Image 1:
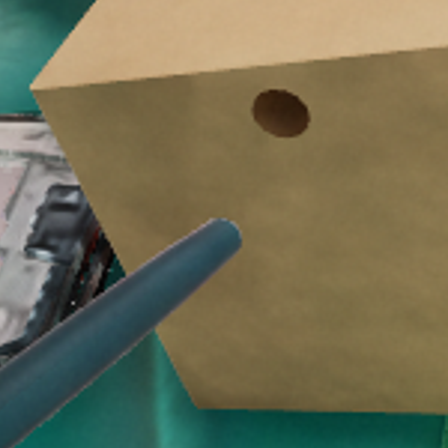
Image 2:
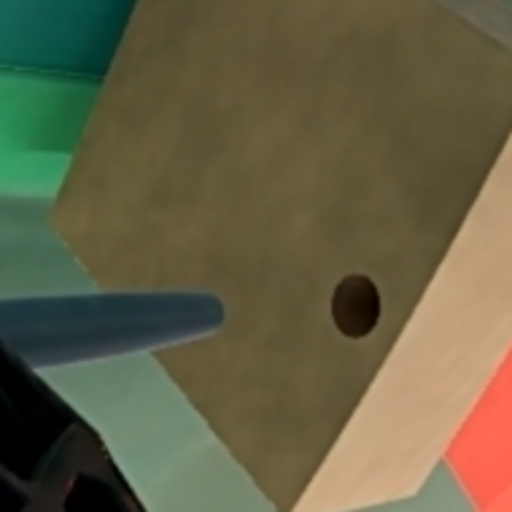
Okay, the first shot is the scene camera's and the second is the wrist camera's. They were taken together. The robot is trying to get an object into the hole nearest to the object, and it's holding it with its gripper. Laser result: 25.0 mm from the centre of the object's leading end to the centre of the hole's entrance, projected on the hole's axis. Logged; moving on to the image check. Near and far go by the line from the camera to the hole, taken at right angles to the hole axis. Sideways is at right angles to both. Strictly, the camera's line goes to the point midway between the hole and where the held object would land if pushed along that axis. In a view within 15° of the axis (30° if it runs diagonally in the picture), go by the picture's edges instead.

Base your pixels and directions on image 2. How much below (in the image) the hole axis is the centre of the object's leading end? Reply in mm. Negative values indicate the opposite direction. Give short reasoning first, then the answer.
Leading end at [209, 313], hole at [355, 306]
Gap along the axis ≈ 25.0 mm
Pushed straight in, it lands at [354, 306]
Its miss has a component of 0.1 px toward the bottom of the picture
Scale that way ≈ 7.76 px/mm
Offset = 0.1 / 7.76 = 0.0 mm
=> 0.0

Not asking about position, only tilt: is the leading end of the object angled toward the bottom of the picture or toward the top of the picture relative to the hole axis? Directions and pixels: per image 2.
Up

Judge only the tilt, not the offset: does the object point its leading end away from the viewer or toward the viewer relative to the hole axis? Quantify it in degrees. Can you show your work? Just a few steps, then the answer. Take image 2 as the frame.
If it were straight, the object would be seen about 48° from end-on
It's seen about 29° from end-on
Its back end leans 48 - 29 = 19° toward the viewer, so its leading end points away from the viewer
=> Away, 19°
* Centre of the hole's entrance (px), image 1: [280, 114]
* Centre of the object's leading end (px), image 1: [228, 233]
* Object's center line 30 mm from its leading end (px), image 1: [70, 357]
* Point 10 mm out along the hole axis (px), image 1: [260, 157]
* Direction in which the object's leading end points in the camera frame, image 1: [0.47, -0.40, 0.79]
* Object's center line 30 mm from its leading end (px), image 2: [53, 331]
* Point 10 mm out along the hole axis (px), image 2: [301, 309]
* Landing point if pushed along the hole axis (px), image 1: [282, 115]

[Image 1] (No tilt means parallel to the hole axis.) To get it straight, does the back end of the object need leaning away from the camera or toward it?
Away from the camera

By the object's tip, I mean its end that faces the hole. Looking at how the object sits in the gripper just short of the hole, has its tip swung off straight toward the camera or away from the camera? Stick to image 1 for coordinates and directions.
Its tip has swung 8° away from the camera.
